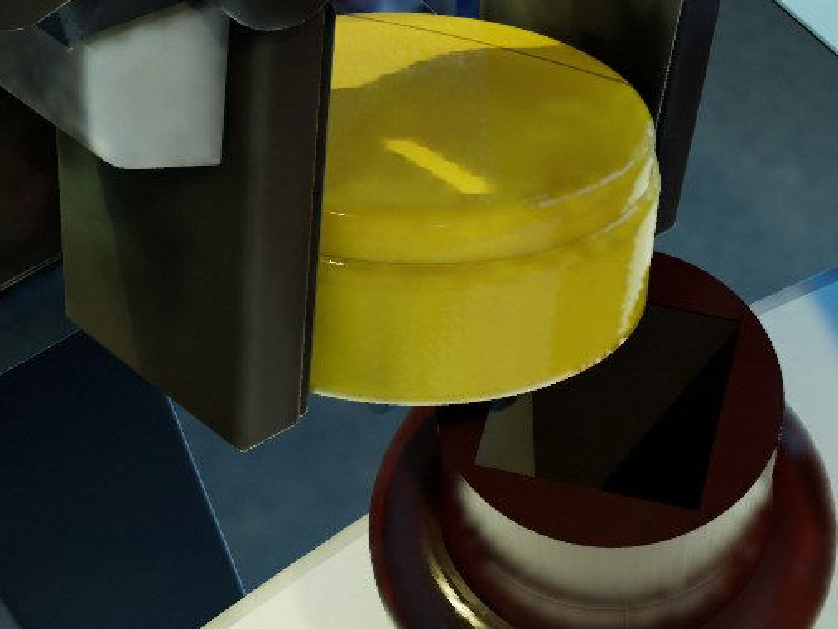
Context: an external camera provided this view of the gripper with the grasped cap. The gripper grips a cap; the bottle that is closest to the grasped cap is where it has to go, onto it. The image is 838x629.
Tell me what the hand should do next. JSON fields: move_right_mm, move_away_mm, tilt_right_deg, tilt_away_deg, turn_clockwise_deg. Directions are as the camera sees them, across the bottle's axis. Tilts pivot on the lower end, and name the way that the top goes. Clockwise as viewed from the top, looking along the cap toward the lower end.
{"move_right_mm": 17.0, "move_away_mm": -3.1, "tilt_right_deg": -4, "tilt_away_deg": -27, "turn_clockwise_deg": 0}
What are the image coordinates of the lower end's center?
[415, 277]
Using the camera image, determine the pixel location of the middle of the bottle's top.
[611, 391]
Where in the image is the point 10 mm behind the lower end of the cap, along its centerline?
[413, 172]
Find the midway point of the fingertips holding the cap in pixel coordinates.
[388, 283]
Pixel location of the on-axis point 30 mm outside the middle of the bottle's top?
[618, 200]
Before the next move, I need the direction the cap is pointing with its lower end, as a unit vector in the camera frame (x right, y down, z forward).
[-0.10, 0.79, 0.61]
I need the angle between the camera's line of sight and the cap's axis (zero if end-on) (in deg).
60
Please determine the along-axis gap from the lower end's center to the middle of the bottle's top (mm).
15
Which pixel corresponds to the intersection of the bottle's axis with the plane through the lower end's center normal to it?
[614, 302]
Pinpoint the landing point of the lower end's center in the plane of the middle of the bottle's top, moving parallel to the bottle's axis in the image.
[426, 369]
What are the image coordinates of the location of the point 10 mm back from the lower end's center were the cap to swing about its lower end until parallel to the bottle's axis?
[406, 209]
